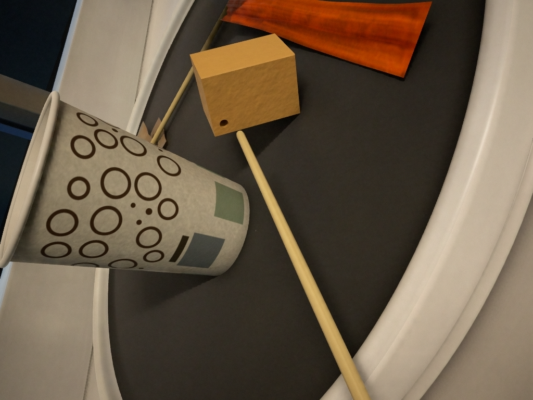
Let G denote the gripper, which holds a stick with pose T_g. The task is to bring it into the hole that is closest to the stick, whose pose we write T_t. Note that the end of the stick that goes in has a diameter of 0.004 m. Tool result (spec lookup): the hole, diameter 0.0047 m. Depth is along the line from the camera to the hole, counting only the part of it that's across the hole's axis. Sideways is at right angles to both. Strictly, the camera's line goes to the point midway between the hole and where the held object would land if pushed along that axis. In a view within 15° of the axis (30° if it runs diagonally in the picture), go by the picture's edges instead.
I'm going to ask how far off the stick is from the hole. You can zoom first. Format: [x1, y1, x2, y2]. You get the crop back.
[180, 70, 300, 190]
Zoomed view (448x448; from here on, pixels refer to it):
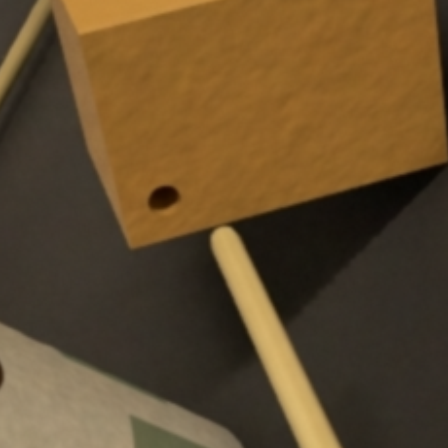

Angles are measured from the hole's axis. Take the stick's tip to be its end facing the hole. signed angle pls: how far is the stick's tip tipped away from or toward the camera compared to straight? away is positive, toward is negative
-10°

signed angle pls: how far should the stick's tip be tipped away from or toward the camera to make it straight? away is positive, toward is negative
+10°

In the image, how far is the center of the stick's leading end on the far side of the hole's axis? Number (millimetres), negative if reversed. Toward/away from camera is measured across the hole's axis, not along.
-8.9

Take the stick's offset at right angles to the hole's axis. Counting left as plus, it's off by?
-4.8 mm

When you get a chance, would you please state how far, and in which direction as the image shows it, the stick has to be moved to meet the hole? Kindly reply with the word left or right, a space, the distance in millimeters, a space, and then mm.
left 4.8 mm

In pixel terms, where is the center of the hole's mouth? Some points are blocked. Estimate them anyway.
(164, 200)

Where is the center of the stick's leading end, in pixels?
(221, 233)

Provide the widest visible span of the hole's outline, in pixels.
34 px

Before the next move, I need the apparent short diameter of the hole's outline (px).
29 px

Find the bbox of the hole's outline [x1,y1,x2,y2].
[148, 185, 181, 215]

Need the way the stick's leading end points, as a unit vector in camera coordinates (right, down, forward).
[-0.33, -0.72, 0.62]

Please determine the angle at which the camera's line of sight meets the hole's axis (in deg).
31 deg

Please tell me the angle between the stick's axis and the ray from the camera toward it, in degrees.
42 deg

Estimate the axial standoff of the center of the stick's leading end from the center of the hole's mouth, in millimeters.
27.9 mm

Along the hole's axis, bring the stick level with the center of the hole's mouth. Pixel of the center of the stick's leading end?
(170, 134)

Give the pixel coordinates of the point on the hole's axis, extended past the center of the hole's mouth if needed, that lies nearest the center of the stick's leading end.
(213, 303)

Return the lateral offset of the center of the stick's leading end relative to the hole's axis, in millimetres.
10.1 mm
